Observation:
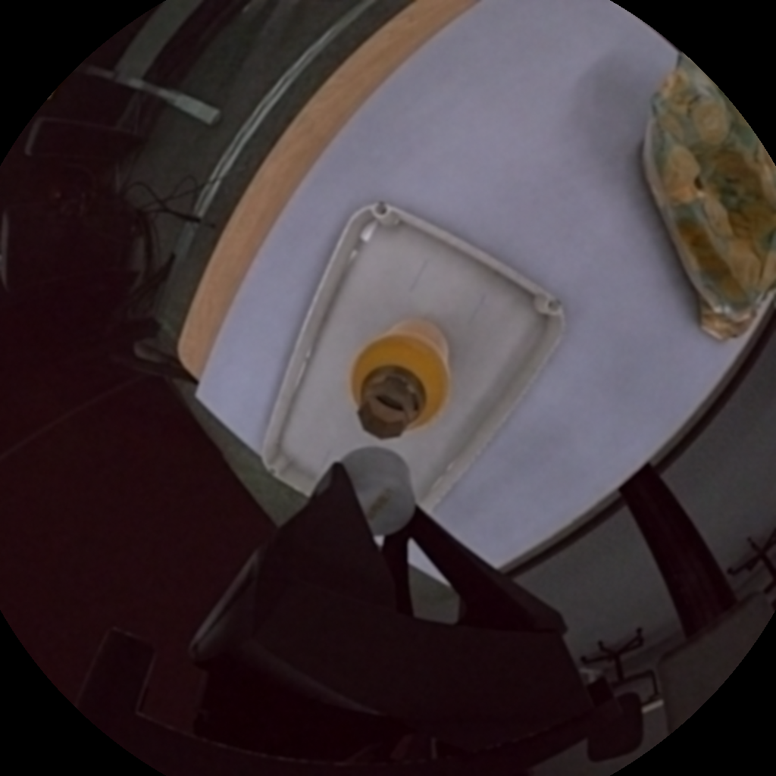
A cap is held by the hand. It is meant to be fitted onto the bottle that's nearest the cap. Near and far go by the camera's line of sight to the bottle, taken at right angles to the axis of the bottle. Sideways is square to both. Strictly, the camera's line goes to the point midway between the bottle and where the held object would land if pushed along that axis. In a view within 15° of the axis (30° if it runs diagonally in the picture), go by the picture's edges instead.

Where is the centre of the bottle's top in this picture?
[382, 416]
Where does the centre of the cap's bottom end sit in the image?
[372, 478]
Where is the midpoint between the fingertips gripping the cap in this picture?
[366, 492]
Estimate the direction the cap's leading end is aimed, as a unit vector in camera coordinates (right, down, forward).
[-0.08, -0.34, 0.94]
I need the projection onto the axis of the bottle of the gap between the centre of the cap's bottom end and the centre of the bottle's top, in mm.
30.5 mm
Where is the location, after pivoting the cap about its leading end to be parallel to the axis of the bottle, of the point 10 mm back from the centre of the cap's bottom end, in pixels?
[365, 494]
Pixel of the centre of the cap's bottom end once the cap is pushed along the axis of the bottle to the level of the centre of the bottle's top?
[387, 440]
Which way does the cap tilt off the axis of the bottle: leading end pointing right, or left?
left
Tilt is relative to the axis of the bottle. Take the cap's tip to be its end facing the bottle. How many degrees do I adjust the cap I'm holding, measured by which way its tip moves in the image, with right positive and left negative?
14.5°
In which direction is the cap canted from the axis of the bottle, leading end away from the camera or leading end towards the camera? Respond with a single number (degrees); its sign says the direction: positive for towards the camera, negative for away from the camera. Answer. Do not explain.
-7.9
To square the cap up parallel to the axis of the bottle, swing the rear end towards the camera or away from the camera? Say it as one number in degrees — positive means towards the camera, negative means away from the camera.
-7.9
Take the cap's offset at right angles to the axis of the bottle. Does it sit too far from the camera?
Yes.
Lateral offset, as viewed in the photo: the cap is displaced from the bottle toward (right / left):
Right
